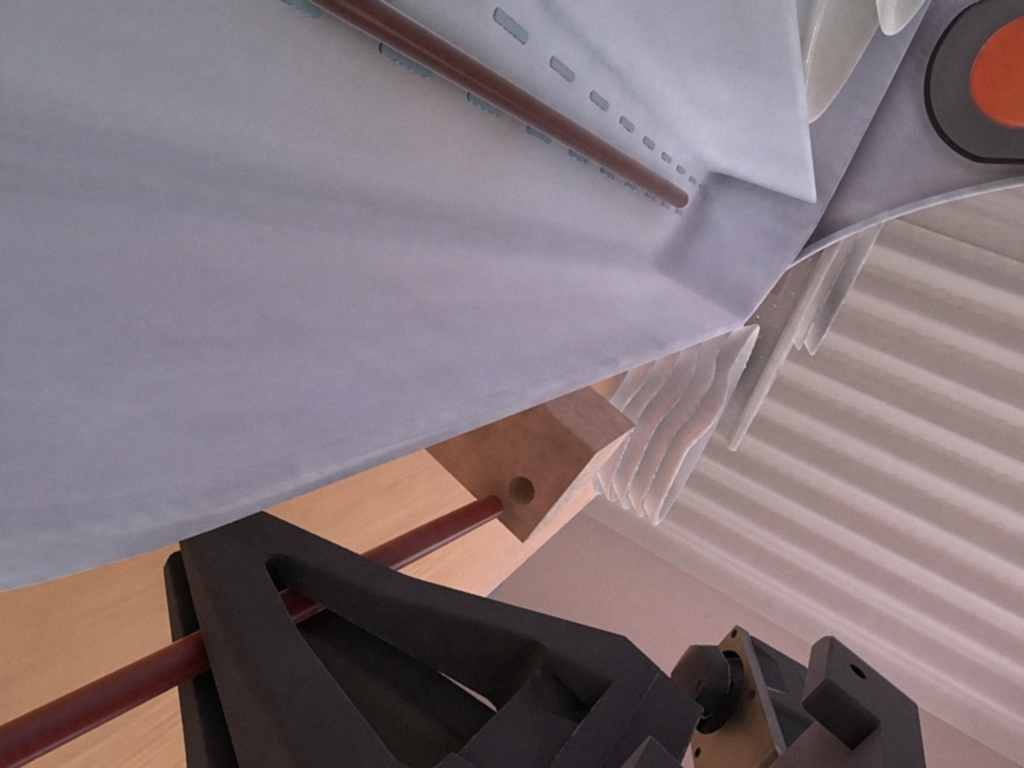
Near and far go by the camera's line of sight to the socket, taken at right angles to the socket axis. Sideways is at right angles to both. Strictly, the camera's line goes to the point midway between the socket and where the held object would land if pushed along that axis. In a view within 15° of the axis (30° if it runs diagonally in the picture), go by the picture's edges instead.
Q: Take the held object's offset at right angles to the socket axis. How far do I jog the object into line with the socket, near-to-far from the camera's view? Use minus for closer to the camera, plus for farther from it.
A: -8.9 mm

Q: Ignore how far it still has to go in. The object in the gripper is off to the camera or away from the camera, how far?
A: Away from the camera, 8.9 mm.

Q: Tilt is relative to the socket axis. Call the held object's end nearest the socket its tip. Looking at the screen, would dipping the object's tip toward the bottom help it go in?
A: No

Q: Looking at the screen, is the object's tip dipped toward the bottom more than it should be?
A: Yes

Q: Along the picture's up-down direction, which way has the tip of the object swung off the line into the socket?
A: Downward
